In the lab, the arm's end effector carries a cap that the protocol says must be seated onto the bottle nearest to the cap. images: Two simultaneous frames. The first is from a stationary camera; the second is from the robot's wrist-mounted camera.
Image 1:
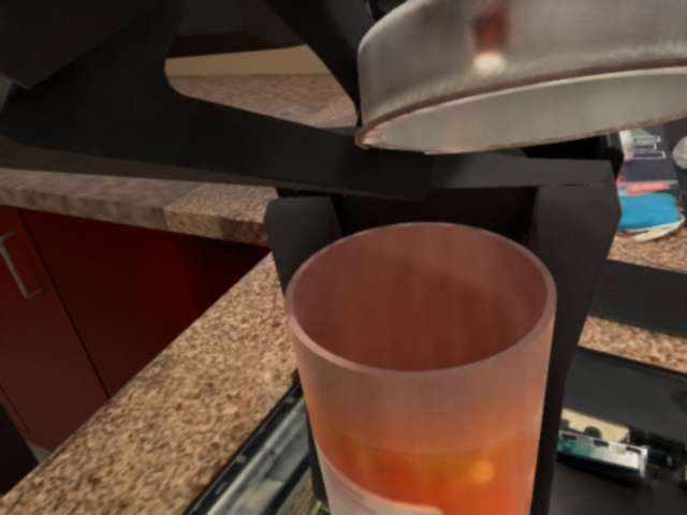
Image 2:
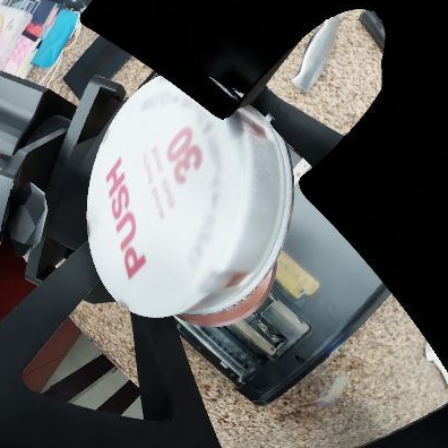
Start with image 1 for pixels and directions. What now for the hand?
Tilt the cap's back end 5° to the right and 27° toward the viewer, pivoting on its leading end. Move the cap 20.5 mm to the left and 5.8 mm toward the viewer. Then guide it straight on.
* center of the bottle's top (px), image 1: [414, 283]
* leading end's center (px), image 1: [538, 124]
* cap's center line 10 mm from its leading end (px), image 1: [533, 61]
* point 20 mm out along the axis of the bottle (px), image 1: [409, 185]
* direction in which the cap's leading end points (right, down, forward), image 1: [0.09, 0.99, 0.06]
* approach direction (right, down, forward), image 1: [0.12, 0.85, 0.51]
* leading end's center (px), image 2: [186, 197]
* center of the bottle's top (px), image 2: [205, 261]
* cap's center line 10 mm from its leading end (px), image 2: [155, 190]
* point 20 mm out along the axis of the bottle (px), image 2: [185, 272]
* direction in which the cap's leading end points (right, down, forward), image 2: [0.65, 0.20, 0.73]
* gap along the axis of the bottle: 27.7 mm
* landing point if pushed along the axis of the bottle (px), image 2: [213, 201]
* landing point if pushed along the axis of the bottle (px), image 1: [527, 268]

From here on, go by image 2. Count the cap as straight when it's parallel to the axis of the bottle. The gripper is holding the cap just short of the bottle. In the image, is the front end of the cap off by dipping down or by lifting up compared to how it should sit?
down

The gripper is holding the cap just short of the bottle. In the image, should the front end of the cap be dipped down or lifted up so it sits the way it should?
up

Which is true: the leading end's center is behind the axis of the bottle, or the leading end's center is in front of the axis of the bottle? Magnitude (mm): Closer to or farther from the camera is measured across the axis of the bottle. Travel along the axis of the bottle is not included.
8.2 mm in front

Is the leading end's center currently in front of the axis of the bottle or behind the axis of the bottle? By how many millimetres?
8.2 mm in front
